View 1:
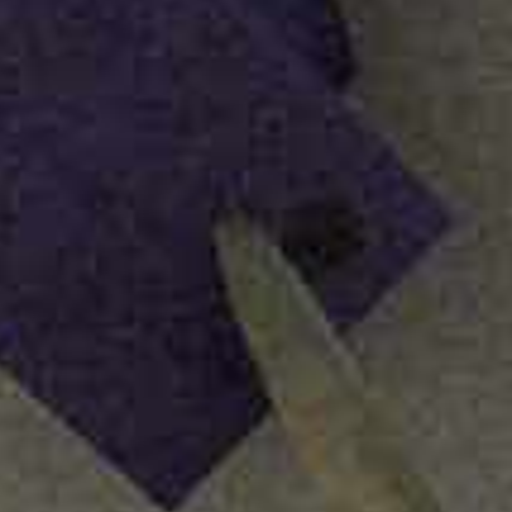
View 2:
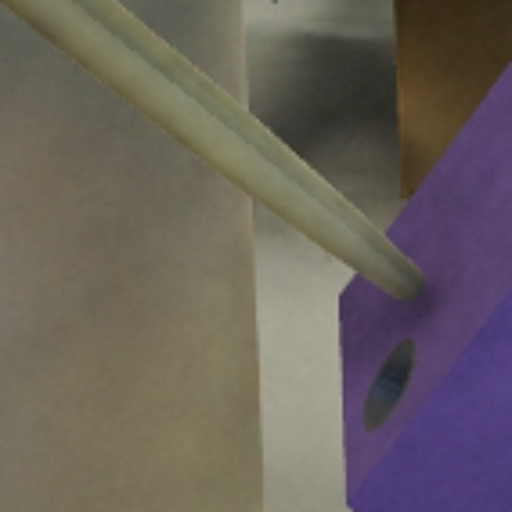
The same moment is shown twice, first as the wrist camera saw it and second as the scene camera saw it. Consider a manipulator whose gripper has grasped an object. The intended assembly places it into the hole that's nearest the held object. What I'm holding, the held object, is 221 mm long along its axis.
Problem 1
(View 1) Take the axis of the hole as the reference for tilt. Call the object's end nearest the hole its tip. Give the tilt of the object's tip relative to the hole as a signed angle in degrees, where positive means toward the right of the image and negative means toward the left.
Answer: +10°

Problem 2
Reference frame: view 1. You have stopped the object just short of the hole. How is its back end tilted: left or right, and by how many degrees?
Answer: Left, 10°

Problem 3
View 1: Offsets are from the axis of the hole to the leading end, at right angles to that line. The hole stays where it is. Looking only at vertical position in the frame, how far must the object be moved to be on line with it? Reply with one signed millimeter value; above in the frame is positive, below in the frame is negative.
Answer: -2 mm

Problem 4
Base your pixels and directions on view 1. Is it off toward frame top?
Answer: Yes

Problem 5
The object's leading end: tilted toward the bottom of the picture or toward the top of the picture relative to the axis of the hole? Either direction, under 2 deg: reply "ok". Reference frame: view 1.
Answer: Down
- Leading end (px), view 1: (233, 229)
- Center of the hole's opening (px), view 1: (324, 240)
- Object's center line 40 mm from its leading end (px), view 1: (355, 462)
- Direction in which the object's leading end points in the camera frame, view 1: [-0.17, -0.45, 0.88]
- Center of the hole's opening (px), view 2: (389, 385)
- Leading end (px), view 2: (416, 290)
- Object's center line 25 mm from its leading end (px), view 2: (117, 49)
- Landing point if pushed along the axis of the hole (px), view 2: (432, 298)
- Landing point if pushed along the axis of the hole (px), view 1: (227, 222)
